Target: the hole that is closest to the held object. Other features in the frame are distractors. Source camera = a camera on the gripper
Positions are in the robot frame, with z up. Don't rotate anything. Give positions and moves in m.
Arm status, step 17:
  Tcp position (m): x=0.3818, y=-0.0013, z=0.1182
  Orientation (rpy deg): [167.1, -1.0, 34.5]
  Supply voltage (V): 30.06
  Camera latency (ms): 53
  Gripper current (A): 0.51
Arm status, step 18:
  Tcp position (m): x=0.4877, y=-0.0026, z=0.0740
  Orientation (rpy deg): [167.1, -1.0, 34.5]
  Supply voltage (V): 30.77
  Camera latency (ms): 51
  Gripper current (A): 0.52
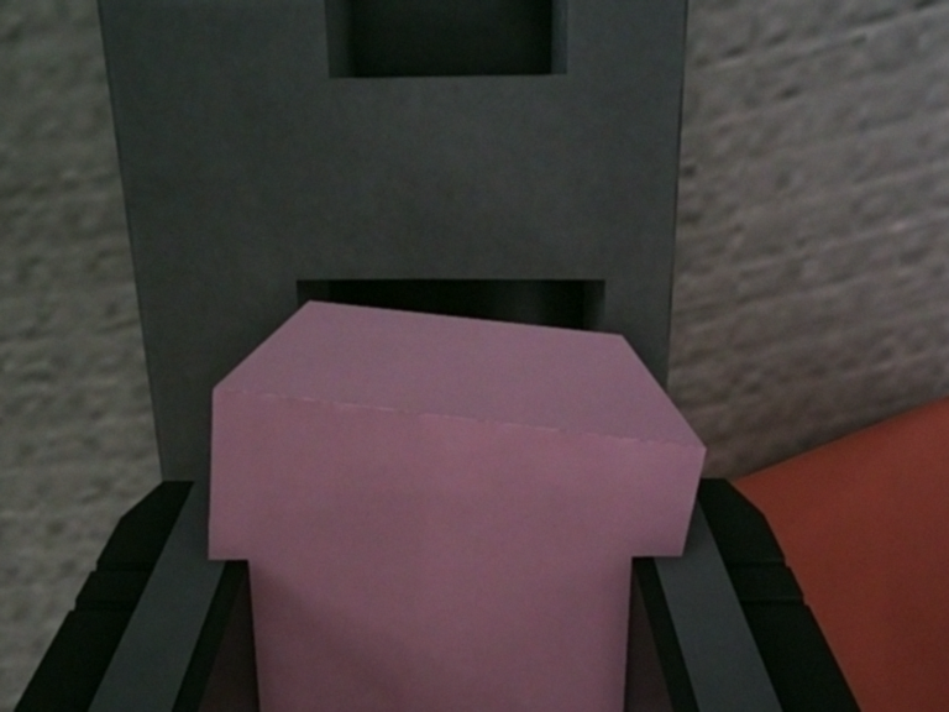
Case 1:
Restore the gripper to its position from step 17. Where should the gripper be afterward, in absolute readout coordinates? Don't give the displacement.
x=0.3818, y=-0.0013, z=0.1182

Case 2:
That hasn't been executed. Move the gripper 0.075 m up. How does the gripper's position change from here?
x=0.0000, y=0.0000, z=0.0750
